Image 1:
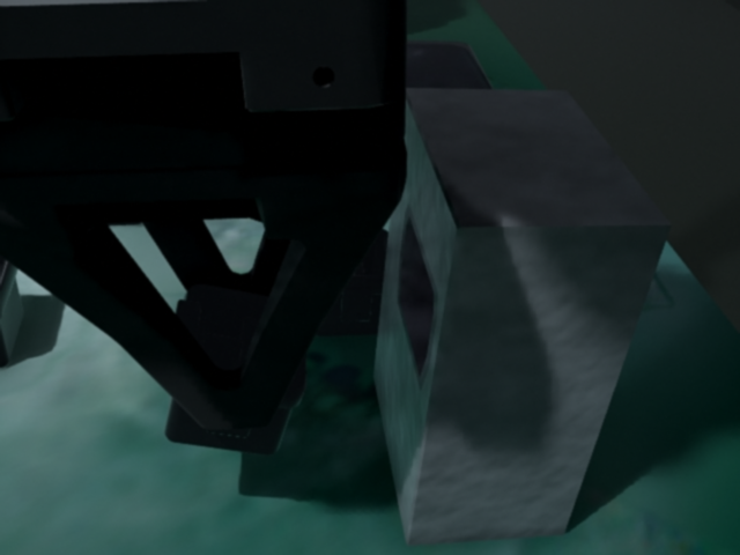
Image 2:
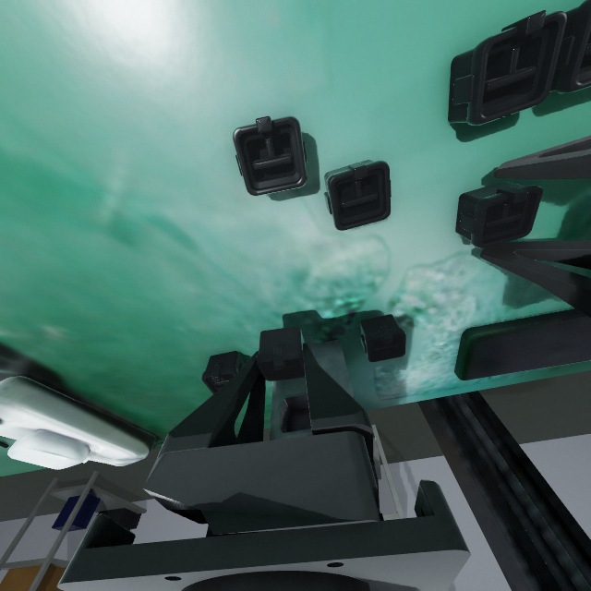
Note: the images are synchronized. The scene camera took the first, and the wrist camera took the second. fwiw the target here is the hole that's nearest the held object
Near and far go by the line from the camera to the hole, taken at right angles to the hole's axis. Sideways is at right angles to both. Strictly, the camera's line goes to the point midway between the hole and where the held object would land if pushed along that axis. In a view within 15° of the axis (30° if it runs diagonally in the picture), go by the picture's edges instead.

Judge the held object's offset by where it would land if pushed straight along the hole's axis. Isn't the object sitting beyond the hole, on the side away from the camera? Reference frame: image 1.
Yes
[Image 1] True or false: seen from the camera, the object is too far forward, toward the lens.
False
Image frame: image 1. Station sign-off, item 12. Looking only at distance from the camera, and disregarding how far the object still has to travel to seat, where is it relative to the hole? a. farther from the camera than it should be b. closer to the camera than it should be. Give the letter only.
a
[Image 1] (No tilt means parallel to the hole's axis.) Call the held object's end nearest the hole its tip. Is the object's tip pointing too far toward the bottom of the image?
Yes
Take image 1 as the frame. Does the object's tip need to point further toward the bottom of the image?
No
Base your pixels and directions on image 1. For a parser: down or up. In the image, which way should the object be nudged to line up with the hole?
up
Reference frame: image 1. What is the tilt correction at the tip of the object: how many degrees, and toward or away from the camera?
5° toward the camera
